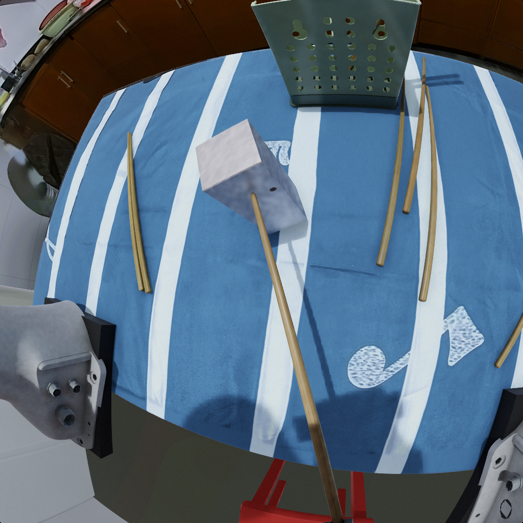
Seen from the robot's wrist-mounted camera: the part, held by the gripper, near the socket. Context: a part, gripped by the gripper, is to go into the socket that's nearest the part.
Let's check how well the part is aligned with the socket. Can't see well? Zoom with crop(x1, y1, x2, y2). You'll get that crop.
crop(200, 150, 300, 250)
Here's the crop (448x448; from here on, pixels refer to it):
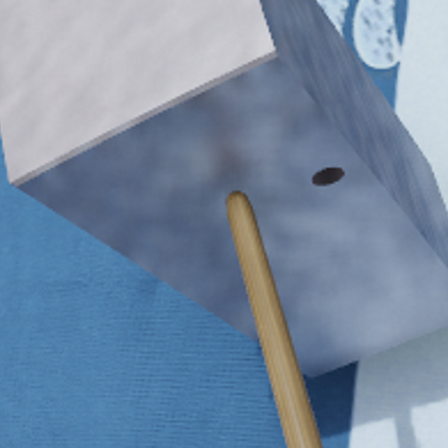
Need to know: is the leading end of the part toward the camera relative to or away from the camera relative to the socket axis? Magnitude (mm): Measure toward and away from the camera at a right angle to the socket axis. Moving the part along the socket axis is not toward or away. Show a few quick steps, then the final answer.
Leading end at (235, 194), socket at (328, 176)
Gap along the axis ≈ 1.8 mm
Pushed straight in, it lands at (232, 184)
Its miss has a component of 18.8 px toward the camera
Scale that way ≈ 3.36 px/mm
Offset = 18.8 / 3.36 = 5.6 mm
Final answer: 5.6 mm toward
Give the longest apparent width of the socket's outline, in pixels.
34
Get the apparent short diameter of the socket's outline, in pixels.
17
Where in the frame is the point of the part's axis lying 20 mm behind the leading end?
(268, 314)
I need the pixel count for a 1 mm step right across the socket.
6.7
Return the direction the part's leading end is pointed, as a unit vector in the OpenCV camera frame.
[-0.24, -0.93, 0.27]
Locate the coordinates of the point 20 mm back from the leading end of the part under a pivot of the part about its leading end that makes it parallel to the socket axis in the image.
(268, 315)
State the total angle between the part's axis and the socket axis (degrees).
1
